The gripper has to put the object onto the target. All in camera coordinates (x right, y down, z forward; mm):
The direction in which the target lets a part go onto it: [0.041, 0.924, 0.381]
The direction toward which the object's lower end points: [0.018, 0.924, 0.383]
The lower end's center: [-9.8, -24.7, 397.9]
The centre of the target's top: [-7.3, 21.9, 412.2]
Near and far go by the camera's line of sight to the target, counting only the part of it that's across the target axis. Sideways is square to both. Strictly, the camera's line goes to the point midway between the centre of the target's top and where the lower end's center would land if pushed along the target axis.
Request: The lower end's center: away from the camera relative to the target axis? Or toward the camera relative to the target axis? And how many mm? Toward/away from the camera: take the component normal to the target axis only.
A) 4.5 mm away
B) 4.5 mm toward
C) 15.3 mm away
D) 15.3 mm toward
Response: A
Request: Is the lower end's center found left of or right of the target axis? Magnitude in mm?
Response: left, 0.3 mm
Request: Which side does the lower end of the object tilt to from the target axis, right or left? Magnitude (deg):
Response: left, 1°
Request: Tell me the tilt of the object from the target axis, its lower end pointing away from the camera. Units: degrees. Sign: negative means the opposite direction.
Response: 0
